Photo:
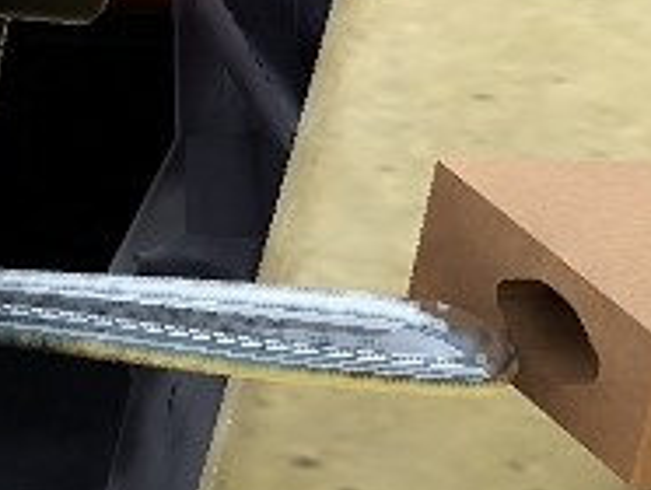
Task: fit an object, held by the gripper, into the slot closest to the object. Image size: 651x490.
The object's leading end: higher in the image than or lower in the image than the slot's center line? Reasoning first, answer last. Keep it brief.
Leading end at (513, 353), slot at (547, 330)
Gap along the axis ≈ 3.2 mm
Pushed straight in, it lands at (540, 354)
Its miss has a component of 23.4 px down in the image
Scale that way ≈ 9.9 px/mm
Offset = 23.4 / 9.9 = 2.4 mm
So: lower

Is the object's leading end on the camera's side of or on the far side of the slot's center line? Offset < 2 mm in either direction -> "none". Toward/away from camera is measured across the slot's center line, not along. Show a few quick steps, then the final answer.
Leading end at (513, 353), slot at (547, 330)
Gap along the axis ≈ 3.2 mm
Pushed straight in, it lands at (540, 354)
Its miss has a component of 6.3 px away from the camera
Scale that way ≈ 5.12 px/mm
Offset = 6.3 / 5.12 = 1.2 mm
So: none

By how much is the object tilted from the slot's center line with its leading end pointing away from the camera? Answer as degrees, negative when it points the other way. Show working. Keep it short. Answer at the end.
If it were straight, the object would be seen about 59° from end-on
It's seen about 71° from end-on
Its tail end leans 71 - 59 = 12° away from the camera, so its leading end points towards the camera
So: -12

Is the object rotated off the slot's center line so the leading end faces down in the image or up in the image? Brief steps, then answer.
Leading end at (513, 353)
30 mm back along its center line: (227, 327)
If it were straight, that would be at (250, 351)
The difference has a component of 23.7 px up in the image
At about 10.17 px/mm, that's 23.7 / 10.17 = 2.3 mm
Its tail end leans asin(2.3 / 30) = 4° that way, so its leading end points down in the image
So: down
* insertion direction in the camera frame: [0.85, 0.01, 0.52]
